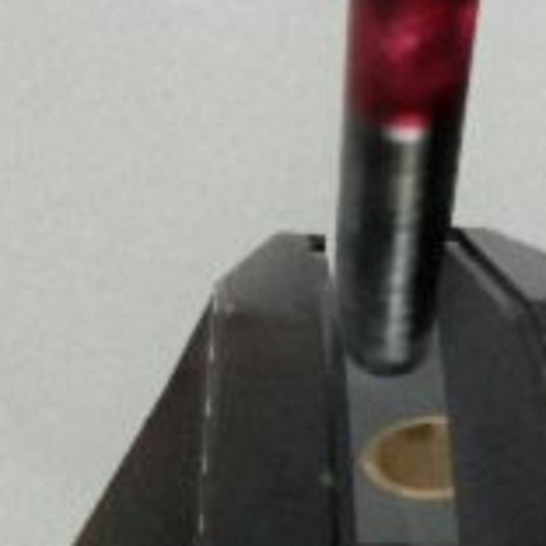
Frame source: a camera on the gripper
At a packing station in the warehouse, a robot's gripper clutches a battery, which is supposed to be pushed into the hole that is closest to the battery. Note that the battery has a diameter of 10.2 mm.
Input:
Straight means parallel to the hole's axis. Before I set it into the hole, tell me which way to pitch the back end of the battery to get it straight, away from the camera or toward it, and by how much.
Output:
Away from the camera by 15.5°
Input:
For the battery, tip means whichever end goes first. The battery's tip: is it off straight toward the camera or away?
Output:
Away, by 15.5°.
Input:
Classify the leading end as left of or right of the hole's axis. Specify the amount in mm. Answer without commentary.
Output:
Left, 3.7 mm
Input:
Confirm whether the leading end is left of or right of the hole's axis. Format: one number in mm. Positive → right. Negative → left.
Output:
-3.7
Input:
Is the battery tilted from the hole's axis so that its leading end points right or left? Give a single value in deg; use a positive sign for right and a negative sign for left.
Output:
-7.6
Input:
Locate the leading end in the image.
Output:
[382, 343]
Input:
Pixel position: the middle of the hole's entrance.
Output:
[430, 455]
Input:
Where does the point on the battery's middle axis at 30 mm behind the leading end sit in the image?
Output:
[405, 82]
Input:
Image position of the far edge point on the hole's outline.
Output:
[427, 423]
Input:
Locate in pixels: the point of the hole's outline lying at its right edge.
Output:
[487, 452]
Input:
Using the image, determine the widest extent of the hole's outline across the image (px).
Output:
113 px
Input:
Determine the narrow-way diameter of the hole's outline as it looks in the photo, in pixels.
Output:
67 px
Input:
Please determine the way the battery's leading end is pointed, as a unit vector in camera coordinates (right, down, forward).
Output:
[0.00, 0.81, 0.58]
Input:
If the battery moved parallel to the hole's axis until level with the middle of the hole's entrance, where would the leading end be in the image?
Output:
[393, 458]
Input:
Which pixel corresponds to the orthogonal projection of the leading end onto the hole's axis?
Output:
[421, 340]
